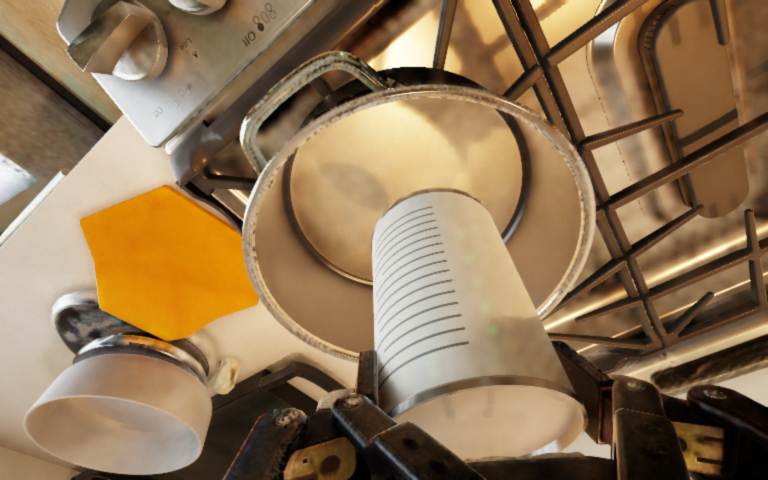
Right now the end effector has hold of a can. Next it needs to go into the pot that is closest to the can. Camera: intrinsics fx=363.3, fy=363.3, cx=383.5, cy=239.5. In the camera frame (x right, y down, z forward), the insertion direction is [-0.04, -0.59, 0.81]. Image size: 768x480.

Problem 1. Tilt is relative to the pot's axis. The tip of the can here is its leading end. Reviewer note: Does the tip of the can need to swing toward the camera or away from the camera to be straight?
The tip needs to swing 2.6° away from the camera.
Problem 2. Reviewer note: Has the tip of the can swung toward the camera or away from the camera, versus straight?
The tip has swung 2.6° toward the camera.
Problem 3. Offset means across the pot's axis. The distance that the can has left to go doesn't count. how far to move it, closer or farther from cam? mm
farther, 21.3 mm
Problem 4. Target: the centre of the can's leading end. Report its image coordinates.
[432, 241]
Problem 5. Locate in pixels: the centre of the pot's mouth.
[419, 266]
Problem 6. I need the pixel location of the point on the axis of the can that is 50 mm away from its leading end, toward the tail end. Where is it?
[447, 305]
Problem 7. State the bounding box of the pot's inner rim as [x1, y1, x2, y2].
[251, 98, 587, 364]
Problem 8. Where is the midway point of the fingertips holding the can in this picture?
[456, 358]
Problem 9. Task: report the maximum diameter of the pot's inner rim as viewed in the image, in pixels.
338 px
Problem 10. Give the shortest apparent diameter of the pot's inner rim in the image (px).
264 px
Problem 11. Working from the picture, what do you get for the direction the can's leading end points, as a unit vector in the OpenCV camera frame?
[-0.04, -0.62, 0.78]
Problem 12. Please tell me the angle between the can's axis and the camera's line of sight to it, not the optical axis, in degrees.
40.0 degrees
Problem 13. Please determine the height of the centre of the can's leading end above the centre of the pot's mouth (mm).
4.9 mm
